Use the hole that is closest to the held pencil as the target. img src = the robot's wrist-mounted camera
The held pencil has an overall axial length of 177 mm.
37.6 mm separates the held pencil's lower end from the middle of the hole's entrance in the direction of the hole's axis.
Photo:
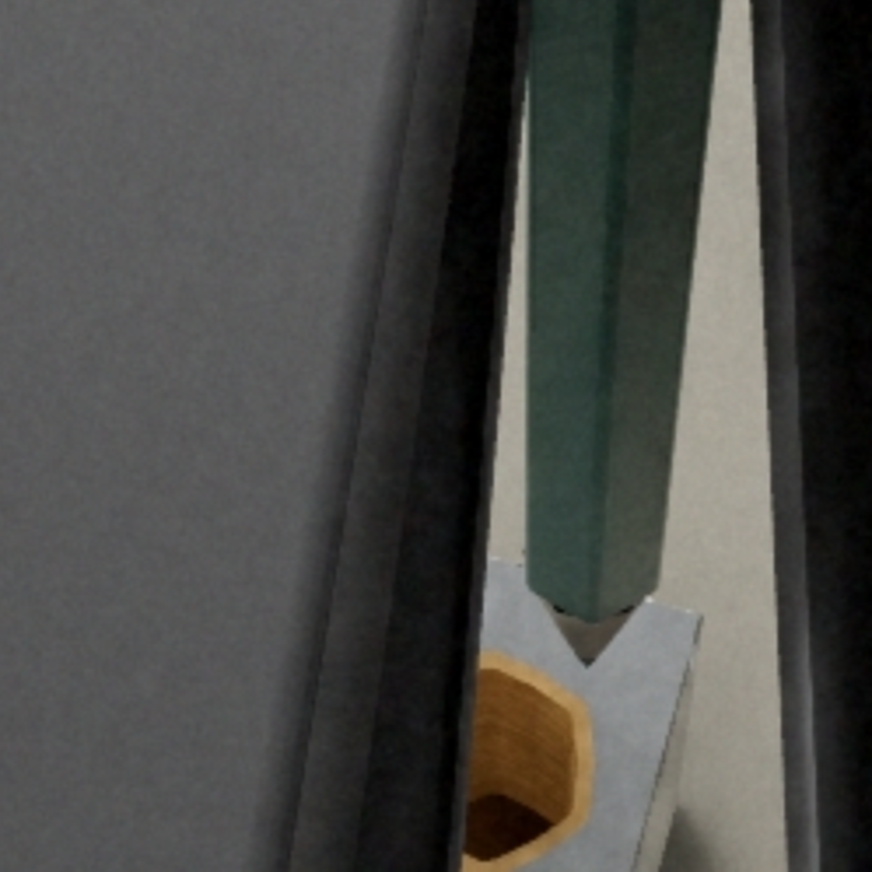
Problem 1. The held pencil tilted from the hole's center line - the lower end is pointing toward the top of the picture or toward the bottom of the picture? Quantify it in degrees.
1 degree down
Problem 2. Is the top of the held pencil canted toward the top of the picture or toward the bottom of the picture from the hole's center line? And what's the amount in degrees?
1 degree up
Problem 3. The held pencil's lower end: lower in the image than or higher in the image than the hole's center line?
lower
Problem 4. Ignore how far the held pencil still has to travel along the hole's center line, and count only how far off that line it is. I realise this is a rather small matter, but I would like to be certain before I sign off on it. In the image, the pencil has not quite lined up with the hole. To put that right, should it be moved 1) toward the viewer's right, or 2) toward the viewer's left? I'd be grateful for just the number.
2
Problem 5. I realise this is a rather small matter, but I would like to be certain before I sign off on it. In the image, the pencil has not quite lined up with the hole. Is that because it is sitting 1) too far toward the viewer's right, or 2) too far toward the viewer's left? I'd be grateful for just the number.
1
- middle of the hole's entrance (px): (487, 763)
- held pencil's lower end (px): (587, 664)
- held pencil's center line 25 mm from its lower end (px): (595, 504)
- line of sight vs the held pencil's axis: 17 degrees
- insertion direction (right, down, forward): [-0.04, 0.50, 0.86]
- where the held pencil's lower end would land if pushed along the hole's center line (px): (579, 837)
